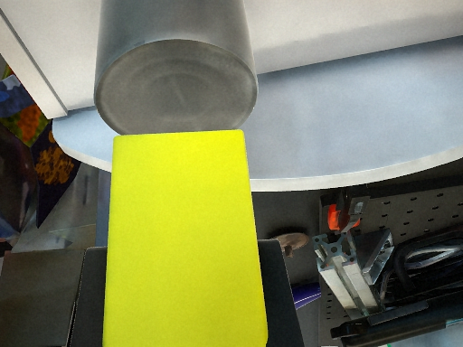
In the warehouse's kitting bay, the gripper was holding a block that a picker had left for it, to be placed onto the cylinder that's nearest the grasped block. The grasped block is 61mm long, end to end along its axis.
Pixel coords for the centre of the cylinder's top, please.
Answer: [177, 99]
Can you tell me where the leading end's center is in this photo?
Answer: [182, 167]
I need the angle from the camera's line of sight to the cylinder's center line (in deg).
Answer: 47.5
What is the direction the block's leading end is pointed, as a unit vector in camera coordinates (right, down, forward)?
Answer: [-0.08, -0.82, 0.56]
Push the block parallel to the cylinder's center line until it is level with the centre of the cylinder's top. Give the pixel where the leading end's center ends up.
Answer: [179, 104]
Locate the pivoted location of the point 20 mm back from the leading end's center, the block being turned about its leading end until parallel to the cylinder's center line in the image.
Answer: [185, 239]
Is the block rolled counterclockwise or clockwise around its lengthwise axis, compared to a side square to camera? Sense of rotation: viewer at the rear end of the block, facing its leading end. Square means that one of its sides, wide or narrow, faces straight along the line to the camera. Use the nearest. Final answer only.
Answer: Counterclockwise
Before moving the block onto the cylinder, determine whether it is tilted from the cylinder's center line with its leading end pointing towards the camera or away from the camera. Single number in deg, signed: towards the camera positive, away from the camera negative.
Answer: 0.1
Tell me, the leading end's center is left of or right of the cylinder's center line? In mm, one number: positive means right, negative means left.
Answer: 0.4
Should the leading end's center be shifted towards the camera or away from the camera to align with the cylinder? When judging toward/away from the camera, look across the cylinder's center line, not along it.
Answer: Towards
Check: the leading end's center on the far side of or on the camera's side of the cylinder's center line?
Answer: Far side
